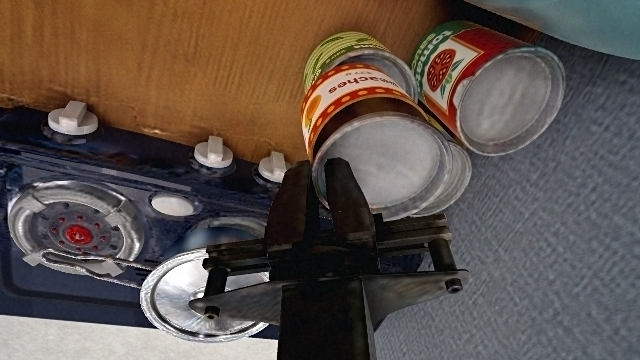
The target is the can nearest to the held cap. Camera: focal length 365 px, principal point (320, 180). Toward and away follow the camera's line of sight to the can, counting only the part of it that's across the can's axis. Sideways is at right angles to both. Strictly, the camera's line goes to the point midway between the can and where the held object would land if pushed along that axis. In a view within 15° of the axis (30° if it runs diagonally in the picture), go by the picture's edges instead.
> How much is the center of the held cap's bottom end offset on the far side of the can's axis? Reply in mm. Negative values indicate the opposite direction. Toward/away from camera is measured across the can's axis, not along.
+0.4
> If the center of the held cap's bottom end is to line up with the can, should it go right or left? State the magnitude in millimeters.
left, 0.5 mm
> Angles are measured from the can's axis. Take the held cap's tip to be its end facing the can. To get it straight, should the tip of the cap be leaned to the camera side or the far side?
Lean it 5° to the far side.
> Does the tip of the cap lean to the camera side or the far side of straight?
It leans to the camera side, by 5°.
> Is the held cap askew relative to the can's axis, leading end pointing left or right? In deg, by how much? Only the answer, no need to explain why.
right, 9°
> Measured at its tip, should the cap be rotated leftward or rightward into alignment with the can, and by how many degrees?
Leftward, 9°
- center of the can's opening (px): (373, 154)
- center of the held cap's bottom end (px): (379, 163)
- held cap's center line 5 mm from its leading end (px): (380, 170)
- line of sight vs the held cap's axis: 41°
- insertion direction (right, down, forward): [-0.14, -0.54, 0.83]
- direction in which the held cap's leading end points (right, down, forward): [-0.04, -0.66, 0.75]
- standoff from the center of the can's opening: 9.1 mm
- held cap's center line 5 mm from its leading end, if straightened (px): (381, 169)
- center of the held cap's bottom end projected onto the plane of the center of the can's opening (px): (374, 154)
